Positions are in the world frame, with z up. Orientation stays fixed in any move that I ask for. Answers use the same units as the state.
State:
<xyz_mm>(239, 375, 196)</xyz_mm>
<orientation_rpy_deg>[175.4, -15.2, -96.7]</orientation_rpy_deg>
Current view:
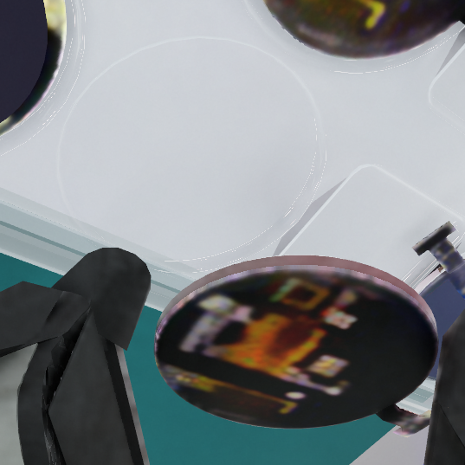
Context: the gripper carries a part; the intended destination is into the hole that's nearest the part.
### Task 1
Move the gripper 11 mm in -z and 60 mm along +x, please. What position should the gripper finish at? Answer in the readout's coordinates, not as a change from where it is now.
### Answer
(299, 375, 185)
